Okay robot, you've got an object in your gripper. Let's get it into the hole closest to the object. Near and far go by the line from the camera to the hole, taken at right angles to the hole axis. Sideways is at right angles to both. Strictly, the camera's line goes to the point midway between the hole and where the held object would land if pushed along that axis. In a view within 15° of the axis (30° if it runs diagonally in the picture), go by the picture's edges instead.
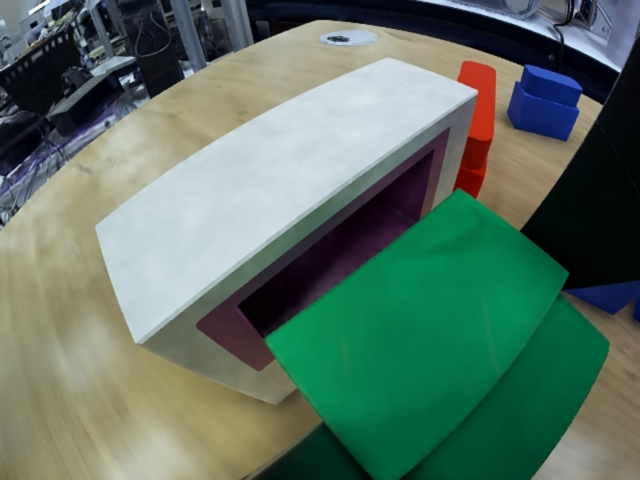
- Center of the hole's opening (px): [355, 253]
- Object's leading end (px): [376, 284]
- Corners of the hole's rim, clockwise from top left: [233, 307], [434, 147], [418, 224], [275, 353]
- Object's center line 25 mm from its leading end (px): [444, 350]
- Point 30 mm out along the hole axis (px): [442, 325]
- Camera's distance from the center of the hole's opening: 8.2 cm
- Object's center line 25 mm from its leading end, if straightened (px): [448, 345]
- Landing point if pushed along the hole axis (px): [352, 263]
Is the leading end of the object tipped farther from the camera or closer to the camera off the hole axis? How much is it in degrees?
4° farther
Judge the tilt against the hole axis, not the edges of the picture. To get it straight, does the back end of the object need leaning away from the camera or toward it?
Away from the camera
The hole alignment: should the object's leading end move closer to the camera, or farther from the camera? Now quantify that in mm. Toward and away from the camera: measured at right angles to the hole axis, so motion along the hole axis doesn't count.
3 mm closer
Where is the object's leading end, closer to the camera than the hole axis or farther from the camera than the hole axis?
Farther
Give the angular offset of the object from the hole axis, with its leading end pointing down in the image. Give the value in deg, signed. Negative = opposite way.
-4
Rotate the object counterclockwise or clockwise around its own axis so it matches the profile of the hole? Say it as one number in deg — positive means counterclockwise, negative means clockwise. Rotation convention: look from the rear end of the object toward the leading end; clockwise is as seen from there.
-1
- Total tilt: 5°
